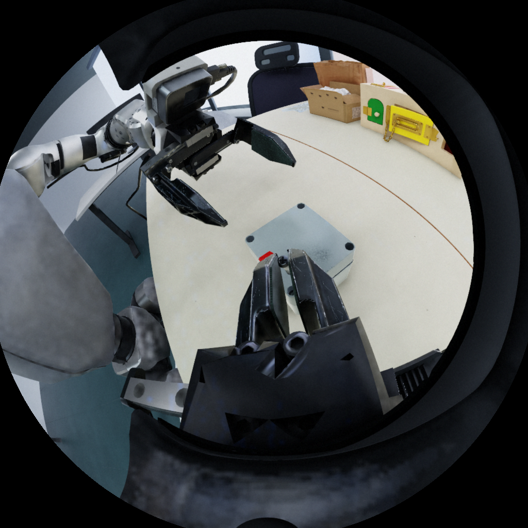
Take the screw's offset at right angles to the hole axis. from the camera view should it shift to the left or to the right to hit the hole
to the left

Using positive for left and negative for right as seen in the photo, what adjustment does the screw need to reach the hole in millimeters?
+2 mm

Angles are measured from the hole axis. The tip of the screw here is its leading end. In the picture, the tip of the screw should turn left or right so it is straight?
left

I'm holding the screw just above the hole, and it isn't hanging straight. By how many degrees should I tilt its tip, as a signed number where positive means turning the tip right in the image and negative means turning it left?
-5°

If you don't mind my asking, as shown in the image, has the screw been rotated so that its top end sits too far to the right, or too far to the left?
Its top end sits 5° too far to the left.

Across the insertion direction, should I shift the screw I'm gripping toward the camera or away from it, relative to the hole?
I should shift it toward the camera.

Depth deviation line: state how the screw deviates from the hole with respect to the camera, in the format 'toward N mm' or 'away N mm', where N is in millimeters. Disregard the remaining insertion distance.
away 2 mm

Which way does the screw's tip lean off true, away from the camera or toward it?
Away

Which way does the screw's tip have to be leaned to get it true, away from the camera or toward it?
Toward
